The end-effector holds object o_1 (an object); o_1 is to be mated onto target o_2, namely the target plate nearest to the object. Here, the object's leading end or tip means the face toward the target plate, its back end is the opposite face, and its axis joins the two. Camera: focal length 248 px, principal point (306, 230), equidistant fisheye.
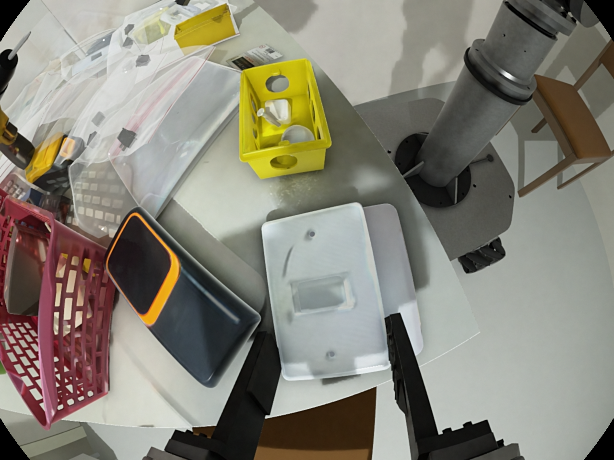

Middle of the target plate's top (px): (367, 287)
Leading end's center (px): (323, 293)
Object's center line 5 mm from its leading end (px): (321, 293)
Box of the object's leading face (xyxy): [262, 201, 392, 379]
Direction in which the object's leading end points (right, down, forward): [0.24, 0.24, 0.94]
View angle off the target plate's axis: 8.7 degrees
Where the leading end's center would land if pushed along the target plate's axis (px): (323, 293)
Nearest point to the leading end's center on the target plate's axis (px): (370, 286)
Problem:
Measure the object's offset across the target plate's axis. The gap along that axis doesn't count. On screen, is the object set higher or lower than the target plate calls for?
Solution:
lower
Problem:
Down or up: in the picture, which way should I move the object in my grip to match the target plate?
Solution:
up
